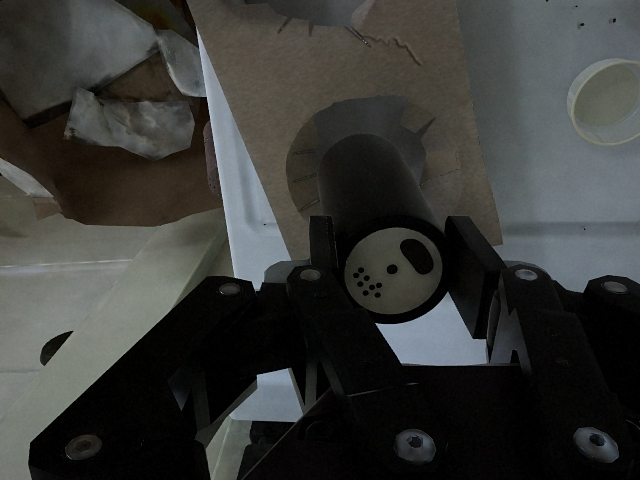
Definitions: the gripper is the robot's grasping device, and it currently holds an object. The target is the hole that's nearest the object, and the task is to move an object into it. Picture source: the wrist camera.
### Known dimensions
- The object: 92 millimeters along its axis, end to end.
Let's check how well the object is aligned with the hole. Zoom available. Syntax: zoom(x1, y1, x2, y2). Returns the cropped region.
zoom(110, 50, 500, 440)
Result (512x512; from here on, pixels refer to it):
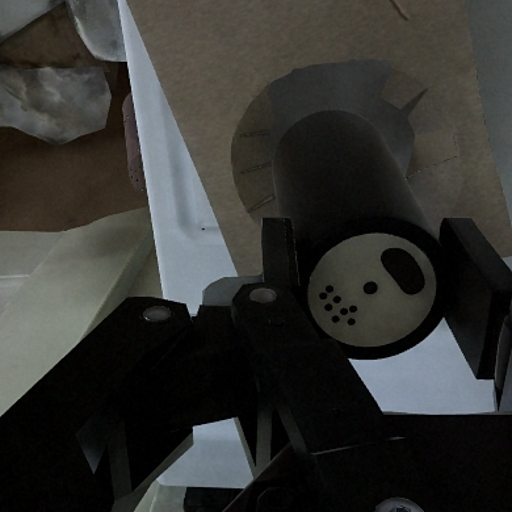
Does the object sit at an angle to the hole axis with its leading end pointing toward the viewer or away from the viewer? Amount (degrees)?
5 degrees away
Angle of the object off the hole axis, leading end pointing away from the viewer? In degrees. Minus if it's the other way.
5
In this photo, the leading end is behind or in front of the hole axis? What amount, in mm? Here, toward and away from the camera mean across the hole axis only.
5.2 mm in front
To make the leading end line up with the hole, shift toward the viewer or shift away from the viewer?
Away
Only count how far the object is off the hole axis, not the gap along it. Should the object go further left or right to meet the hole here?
right
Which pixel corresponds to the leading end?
(330, 166)
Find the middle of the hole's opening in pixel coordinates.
(345, 166)
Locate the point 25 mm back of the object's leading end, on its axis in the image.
(338, 191)
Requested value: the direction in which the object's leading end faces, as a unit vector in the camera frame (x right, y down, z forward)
[-0.03, -0.42, 0.91]
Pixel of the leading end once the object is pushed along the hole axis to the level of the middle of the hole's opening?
(332, 152)
